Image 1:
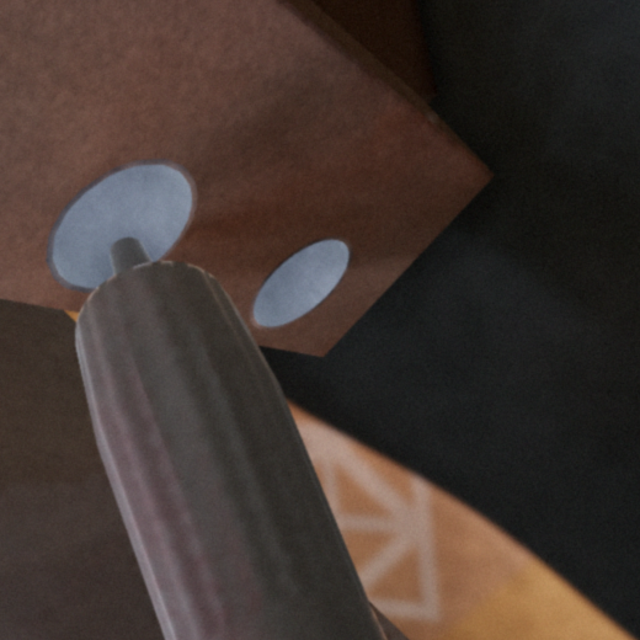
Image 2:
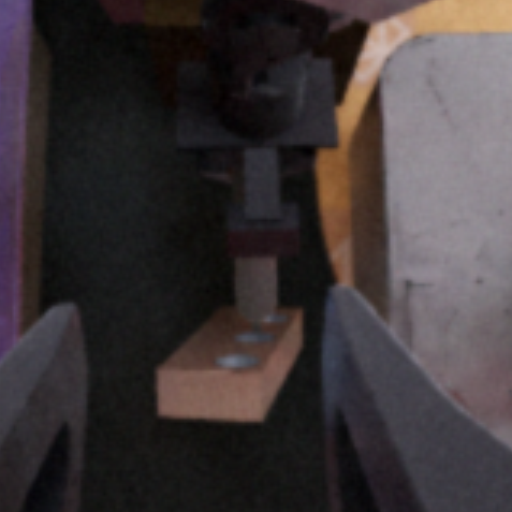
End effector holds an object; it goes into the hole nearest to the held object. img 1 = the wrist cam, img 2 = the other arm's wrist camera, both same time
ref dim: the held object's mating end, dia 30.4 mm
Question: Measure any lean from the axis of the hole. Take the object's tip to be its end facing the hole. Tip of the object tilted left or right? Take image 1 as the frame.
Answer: Right
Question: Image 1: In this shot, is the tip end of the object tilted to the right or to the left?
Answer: It's tilted to the right.
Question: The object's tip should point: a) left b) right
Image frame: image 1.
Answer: a
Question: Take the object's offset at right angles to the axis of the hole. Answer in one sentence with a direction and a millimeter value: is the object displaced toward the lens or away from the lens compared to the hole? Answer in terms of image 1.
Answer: It is displaced 0.9 mm toward the lens.
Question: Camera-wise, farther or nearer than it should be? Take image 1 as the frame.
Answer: Nearer
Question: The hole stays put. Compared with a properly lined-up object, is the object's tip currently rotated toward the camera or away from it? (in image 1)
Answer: The tip is rotated 16° away from the camera.
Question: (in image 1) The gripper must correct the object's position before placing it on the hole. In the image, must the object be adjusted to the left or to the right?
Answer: To the right
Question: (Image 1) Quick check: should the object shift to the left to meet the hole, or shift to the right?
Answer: It should shift to the right.
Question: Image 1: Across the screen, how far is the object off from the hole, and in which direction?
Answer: 2.4 mm to the left
